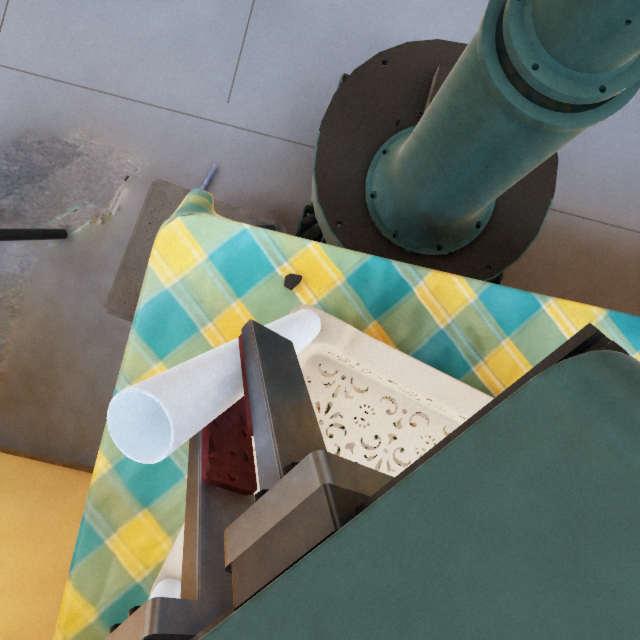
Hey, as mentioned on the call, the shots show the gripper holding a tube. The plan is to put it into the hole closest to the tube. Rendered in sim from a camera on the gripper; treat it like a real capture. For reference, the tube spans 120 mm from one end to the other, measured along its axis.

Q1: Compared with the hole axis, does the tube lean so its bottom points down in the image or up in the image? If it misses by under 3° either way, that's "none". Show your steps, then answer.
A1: Bottom at [306, 324]
50 mm back along its center line: [266, 349]
If it were straight, that would be at [306, 324]
The difference has a component of 25.4 px down in the image
At about 2.61 px/mm, that's 25.4 / 2.61 = 9.7 mm
Its top leans asin(9.7 / 50) = 11° that way, so its bottom points up in the image
Final answer: Up
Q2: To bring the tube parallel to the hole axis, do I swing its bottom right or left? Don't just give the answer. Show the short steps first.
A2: Bottom at [306, 324]
50 mm back along its center line: [266, 349]
If it were straight, that would be at [306, 324]
The difference has a component of 40.7 px left
At about 2.62 px/mm, that's 40.7 / 2.62 = 15.5 mm
Its top leans asin(15.5 / 50) = 18° that way, so its bottom points right
Final answer: Left
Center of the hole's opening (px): [305, 324]
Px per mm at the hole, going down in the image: 1.9
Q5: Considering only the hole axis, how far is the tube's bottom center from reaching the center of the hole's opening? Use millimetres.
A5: Can't tell exactly when looking along the axis: roughly 0 to 14 mm. A side view would help.
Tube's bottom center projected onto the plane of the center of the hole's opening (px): [306, 324]
